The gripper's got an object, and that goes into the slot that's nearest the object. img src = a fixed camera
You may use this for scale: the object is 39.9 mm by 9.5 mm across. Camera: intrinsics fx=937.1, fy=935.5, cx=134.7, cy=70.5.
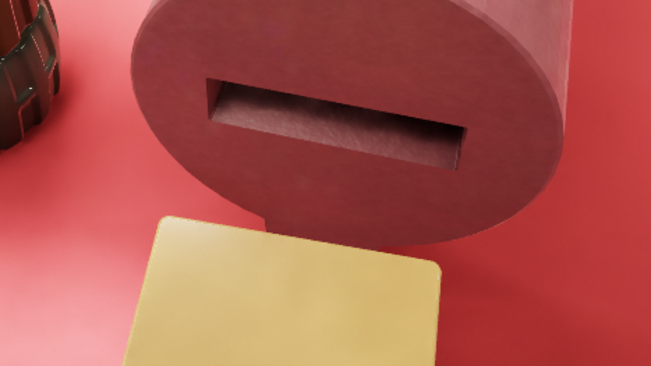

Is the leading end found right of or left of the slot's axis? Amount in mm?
0.2 mm right
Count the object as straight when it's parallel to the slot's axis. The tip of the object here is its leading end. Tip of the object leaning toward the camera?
Yes
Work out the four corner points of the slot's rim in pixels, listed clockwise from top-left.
(205, 77), (468, 127), (457, 171), (208, 120)
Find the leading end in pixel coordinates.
(295, 250)
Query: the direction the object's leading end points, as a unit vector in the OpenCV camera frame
[0.24, -0.80, 0.55]
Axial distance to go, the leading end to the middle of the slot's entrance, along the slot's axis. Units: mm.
24.9 mm
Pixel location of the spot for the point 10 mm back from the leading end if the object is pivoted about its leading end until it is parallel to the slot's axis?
(279, 310)
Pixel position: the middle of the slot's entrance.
(329, 123)
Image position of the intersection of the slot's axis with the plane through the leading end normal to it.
(294, 251)
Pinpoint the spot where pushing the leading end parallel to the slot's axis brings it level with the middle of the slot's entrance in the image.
(330, 123)
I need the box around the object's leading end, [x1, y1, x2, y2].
[160, 212, 442, 289]
